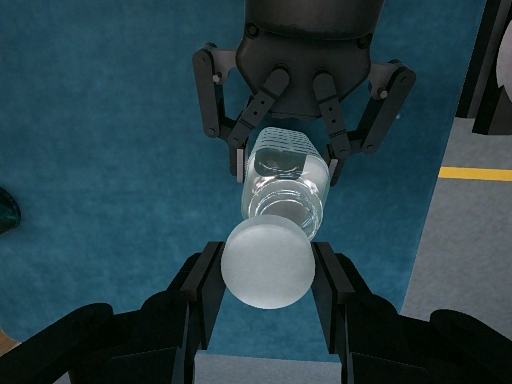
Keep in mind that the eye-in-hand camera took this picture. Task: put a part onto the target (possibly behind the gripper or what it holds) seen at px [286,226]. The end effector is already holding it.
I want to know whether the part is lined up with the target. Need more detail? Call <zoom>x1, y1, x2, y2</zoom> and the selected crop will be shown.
<zoom>190, 150, 360, 320</zoom>
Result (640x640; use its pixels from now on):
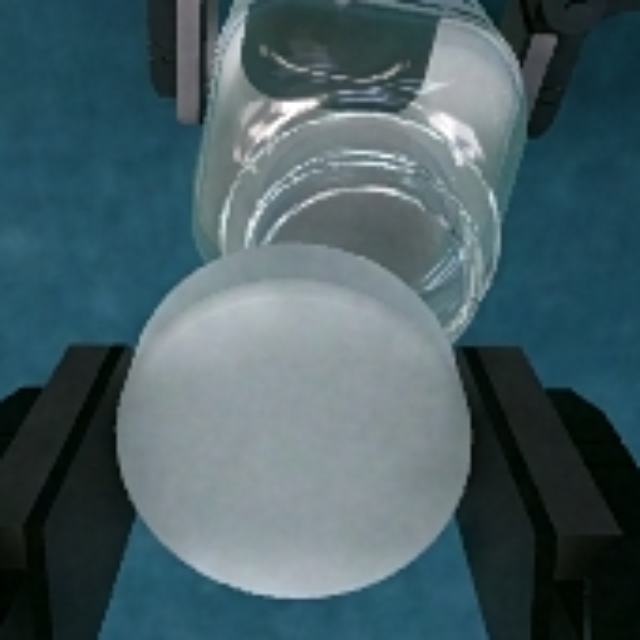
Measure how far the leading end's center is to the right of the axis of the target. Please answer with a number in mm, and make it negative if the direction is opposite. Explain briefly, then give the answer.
Leading end at [293, 396], target at [361, 287]
Gap along the axis ≈ 26.0 mm
Pushed straight on, it lands at [298, 286]
Its miss has a component of 63.8 px to the left
Scale that way ≈ 6.93 px/mm
Offset = 63.8 / 6.93 = 9.2 mm
So: -9.2
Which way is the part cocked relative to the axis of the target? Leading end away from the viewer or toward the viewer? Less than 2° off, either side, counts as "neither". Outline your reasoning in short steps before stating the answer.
Leading end at [293, 396]
10 mm back along its center line: [291, 443]
If it were straight, that would be at [290, 453]
The difference has a component of 9.5 px toward the viewer
At about 7.46 px/mm, that's 9.5 / 7.46 = 1.3 mm
Its back end leans asin(1.3 / 10) = 7° that way, so its leading end points away from the viewer
So: away
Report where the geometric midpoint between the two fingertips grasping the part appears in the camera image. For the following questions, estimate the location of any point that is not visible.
[292, 442]
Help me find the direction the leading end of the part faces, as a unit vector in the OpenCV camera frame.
[0.06, -0.25, 0.97]
